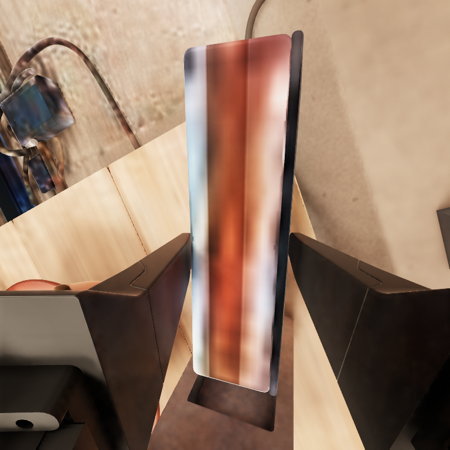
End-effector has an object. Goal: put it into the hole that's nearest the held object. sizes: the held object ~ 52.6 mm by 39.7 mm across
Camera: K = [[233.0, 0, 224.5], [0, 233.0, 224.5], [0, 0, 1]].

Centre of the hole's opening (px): (240,367)
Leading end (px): (245,345)
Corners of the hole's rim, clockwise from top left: (219,326), (280,343), (273,433), (186,400)
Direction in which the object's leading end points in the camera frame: [-0.01, 0.97, 0.24]
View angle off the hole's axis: 42.4°
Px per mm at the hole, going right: 1.7
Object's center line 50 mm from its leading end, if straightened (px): (255,265)
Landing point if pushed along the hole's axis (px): (242,367)
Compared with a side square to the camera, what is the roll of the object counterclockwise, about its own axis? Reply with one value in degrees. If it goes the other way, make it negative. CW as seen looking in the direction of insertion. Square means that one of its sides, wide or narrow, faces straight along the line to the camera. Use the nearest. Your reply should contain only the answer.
-10.8
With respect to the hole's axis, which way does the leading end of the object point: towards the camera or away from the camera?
Towards
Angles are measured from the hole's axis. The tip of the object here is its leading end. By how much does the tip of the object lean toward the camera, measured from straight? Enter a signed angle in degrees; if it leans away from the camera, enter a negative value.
2.3°
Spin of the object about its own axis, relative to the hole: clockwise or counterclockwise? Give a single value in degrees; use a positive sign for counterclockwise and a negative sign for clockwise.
-0.9
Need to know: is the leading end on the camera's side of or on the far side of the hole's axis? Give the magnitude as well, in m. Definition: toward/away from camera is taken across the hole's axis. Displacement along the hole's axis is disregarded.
Far side, 0.0002 m
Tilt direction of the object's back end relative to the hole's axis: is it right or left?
Left
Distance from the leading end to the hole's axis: 0.0008 m
